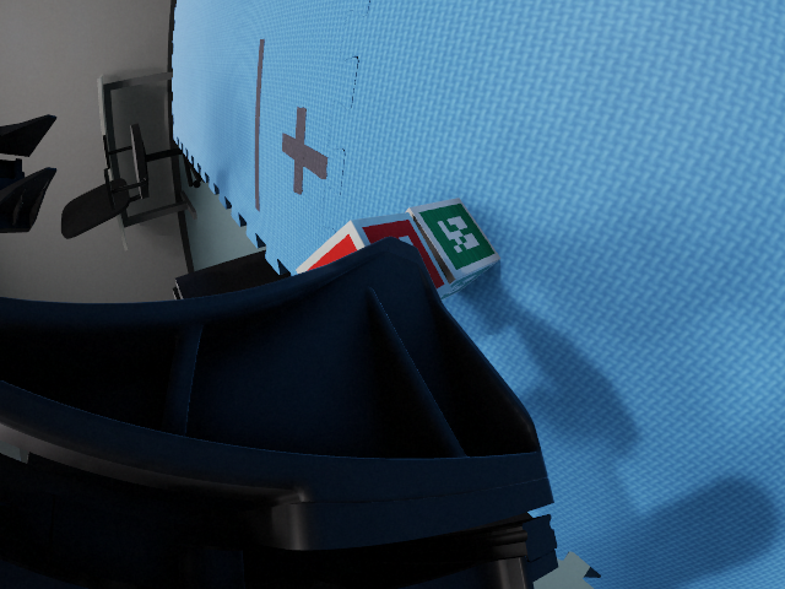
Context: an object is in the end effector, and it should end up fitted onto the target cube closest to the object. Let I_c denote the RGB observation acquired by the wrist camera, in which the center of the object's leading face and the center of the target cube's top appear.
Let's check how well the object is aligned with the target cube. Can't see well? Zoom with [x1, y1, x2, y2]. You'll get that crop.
[290, 170, 500, 380]
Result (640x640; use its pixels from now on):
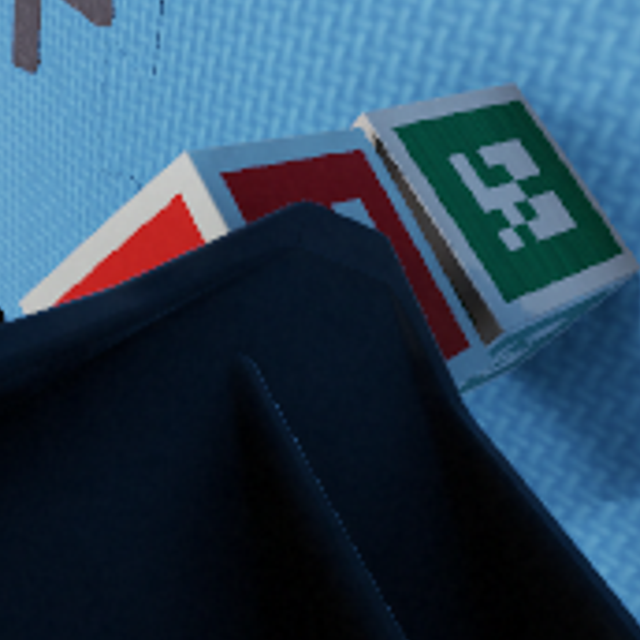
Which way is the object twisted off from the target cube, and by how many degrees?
Clockwise, 7°
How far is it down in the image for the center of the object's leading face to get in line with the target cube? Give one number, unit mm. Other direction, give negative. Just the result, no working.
-0.6
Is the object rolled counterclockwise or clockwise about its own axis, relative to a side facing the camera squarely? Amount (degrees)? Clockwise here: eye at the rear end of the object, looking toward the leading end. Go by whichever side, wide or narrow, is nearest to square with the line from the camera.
Counterclockwise, 10 degrees
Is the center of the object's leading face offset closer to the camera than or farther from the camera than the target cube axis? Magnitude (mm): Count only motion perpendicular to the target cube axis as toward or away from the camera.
Closer, 0.2 mm
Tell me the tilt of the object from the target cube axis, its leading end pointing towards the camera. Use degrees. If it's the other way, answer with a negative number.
-15
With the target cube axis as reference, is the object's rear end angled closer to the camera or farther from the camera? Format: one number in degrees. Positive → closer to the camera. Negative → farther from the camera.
15
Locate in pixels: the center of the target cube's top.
(366, 286)
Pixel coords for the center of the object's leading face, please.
(334, 303)
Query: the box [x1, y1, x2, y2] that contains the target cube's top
[254, 110, 505, 443]
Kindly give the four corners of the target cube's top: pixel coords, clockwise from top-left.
(361, 110), (505, 332), (370, 443), (254, 250)
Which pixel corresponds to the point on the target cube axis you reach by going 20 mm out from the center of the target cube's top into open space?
(247, 329)
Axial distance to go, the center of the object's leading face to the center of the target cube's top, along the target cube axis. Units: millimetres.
6.2 mm
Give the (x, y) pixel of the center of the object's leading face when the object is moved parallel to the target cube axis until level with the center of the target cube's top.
(368, 290)
